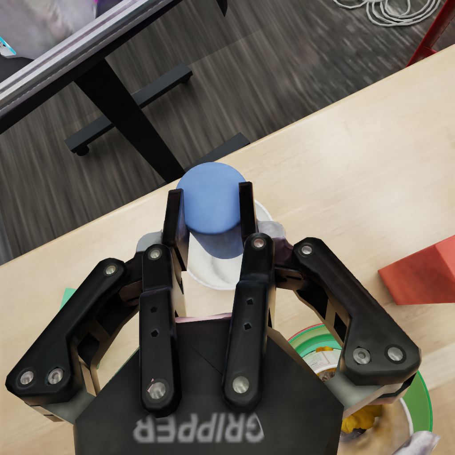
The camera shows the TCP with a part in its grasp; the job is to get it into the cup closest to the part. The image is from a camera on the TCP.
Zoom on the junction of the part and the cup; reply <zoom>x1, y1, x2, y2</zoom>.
<zoom>130, 160, 310, 340</zoom>
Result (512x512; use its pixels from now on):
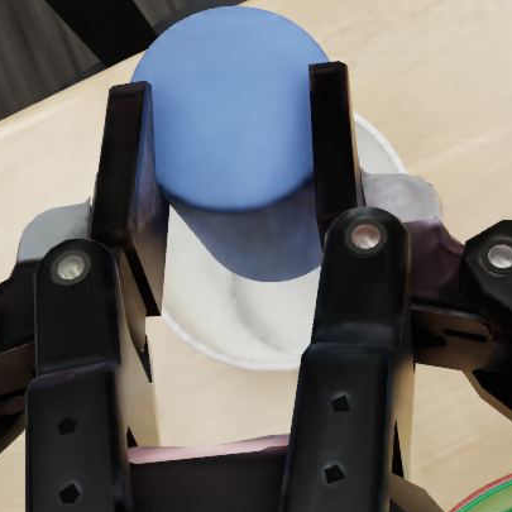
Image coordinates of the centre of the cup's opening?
[273, 227]
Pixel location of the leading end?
[272, 205]
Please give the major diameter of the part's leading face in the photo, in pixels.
157 px
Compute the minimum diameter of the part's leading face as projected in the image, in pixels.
152 px
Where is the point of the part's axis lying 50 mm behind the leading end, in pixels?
[248, 147]
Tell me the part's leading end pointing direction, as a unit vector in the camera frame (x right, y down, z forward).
[0.09, 0.24, 0.97]
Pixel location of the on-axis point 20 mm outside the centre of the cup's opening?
[261, 212]
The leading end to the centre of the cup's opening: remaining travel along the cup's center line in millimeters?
Hard to tell from nearly end-on: about 11 to 41 mm. A side view would help.
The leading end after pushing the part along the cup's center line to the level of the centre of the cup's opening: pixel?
[292, 232]
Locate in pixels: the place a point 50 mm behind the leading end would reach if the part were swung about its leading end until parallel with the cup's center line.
[234, 152]
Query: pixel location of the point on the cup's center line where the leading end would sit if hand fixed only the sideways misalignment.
[251, 199]
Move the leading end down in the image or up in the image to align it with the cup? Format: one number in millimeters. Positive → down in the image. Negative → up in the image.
-1.6
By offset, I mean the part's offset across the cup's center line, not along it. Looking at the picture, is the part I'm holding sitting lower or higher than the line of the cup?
lower
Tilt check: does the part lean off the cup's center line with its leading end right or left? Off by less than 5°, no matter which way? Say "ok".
ok
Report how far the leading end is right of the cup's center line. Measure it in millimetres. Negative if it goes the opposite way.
5.3
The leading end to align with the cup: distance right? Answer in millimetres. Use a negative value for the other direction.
-5.3
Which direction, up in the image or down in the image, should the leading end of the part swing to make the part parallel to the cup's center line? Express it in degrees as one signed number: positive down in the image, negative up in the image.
-1
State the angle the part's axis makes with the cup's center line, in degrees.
3°
